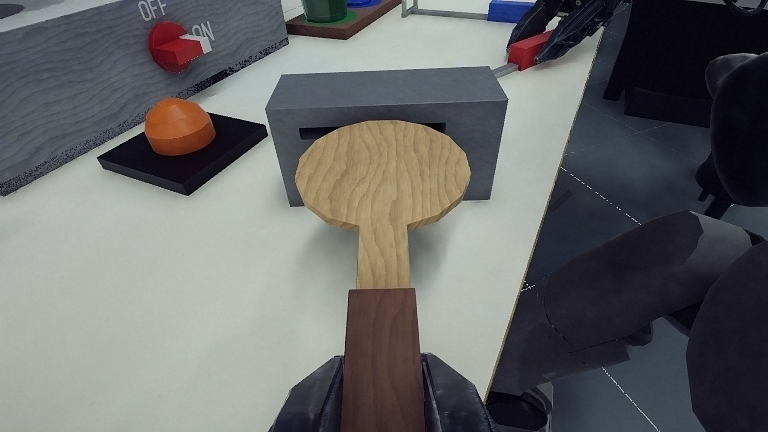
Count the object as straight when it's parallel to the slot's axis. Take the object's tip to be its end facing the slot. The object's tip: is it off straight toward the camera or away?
Toward, by 3°.

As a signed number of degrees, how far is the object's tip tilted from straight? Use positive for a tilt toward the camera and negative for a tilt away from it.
+3°

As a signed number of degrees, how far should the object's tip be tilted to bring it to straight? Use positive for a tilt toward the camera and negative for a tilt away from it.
-3°

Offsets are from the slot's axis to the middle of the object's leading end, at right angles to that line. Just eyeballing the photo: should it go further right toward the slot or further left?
It should go further left.

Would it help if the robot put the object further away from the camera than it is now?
Yes

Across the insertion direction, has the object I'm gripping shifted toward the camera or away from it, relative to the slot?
It has shifted toward the camera.
